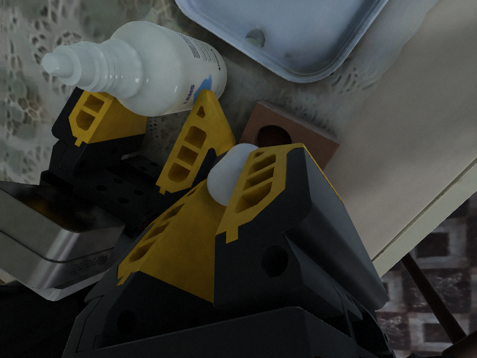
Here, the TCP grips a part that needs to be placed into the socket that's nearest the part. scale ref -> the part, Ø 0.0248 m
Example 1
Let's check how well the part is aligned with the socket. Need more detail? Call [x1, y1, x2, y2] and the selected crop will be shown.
[200, 90, 310, 200]
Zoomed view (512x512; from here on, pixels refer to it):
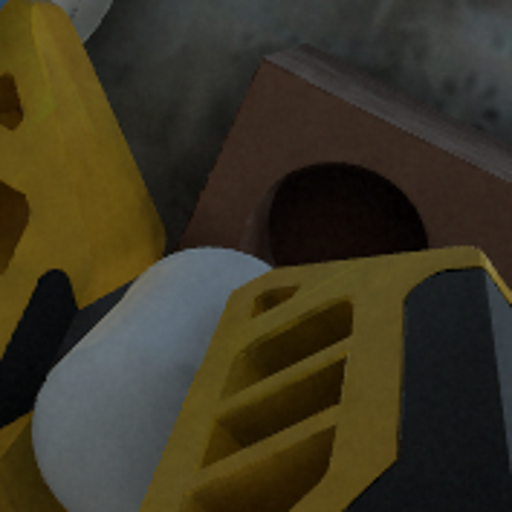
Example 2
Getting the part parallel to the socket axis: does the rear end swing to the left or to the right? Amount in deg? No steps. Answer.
Right, 1.6°
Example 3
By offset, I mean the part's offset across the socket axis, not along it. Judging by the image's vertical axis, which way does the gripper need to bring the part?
Up
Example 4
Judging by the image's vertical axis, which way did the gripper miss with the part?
Down
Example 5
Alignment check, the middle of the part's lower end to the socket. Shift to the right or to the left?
Right
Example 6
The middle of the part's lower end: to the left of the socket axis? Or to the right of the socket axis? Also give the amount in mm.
Left, 8.3 mm
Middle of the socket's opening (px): [332, 258]
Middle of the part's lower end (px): [216, 353]
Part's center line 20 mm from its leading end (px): [162, 411]
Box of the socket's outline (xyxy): [241, 162, 429, 348]
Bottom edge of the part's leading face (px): [215, 452]
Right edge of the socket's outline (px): [429, 264]
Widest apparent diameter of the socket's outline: 190 px
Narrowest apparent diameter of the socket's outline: 185 px
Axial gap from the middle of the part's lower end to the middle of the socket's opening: 30.6 mm
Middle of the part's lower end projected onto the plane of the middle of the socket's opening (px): [271, 287]
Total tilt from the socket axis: 1.6°
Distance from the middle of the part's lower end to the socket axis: 9.5 mm
